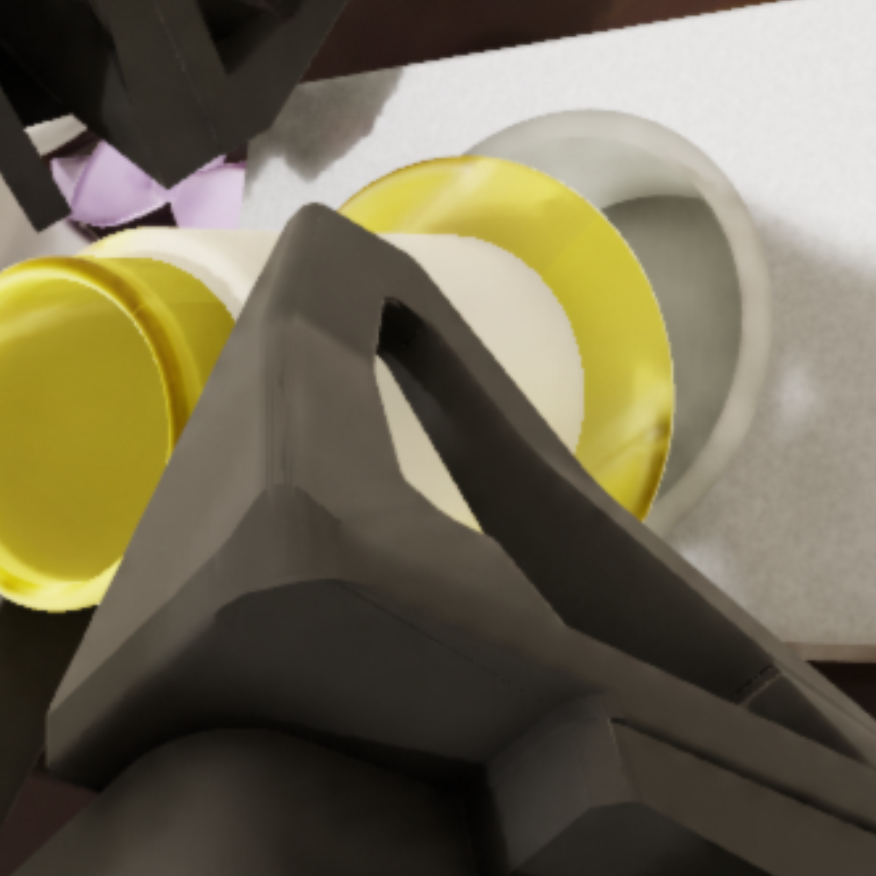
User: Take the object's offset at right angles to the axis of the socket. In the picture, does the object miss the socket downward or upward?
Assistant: It misses downward in the picture.
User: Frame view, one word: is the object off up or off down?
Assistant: down
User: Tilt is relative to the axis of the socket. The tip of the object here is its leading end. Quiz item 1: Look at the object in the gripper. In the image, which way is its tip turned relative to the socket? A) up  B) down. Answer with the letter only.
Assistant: A
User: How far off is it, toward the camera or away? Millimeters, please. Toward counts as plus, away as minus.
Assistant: +8.6 mm
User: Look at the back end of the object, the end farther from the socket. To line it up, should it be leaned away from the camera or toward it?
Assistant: Away
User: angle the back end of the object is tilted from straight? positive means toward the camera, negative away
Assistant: +7°
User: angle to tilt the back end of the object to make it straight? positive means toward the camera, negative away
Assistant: -7°
